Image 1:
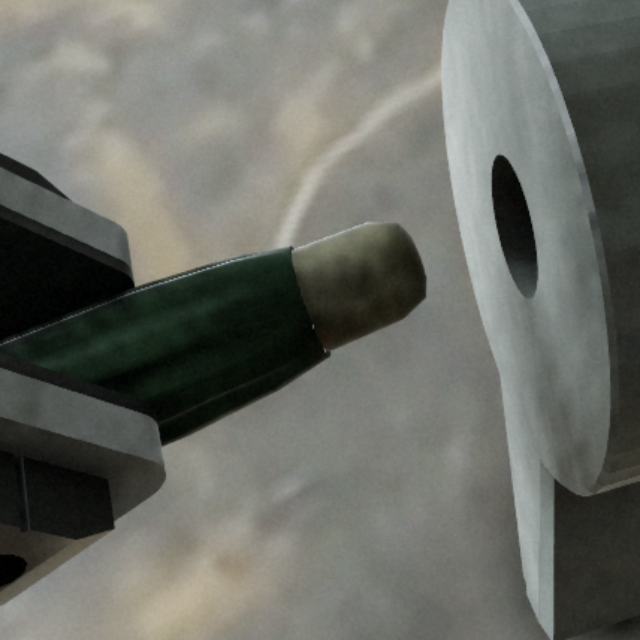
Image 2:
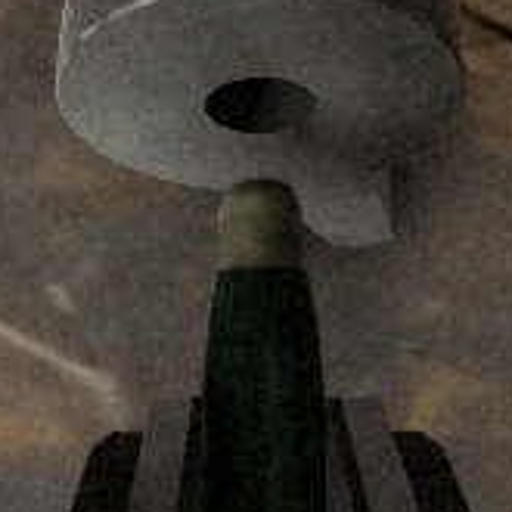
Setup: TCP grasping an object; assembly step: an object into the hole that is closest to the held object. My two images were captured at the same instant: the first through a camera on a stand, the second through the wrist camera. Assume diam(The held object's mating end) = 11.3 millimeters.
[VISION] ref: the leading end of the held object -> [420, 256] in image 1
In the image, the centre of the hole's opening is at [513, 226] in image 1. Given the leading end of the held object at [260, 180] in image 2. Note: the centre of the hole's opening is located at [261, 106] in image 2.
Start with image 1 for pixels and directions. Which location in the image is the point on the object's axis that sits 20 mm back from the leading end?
[242, 328]
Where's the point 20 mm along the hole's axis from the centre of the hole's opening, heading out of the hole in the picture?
[332, 268]
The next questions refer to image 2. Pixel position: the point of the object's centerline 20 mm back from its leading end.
[262, 327]
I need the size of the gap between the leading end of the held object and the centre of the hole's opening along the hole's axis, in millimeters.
10.4
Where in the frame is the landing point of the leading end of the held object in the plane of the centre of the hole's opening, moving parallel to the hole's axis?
[259, 113]
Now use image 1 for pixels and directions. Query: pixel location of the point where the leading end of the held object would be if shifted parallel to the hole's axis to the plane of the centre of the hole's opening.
[511, 235]
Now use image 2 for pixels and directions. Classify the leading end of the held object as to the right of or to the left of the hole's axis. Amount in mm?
0.3 mm left
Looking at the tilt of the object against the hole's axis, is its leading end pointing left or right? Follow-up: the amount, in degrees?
0°
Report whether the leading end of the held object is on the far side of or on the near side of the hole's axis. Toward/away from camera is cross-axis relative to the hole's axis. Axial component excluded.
Far side
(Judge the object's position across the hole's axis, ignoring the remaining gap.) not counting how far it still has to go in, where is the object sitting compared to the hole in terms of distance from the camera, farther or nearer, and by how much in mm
farther, 1.9 mm
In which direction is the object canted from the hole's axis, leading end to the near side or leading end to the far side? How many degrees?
15° to the near side
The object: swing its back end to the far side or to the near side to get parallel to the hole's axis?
Near side
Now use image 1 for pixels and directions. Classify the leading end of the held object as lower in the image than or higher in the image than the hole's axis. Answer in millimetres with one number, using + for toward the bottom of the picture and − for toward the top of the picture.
0.9
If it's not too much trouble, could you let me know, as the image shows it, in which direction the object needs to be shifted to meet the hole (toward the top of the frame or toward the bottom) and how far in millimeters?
Toward the top of the frame, 0.9 mm
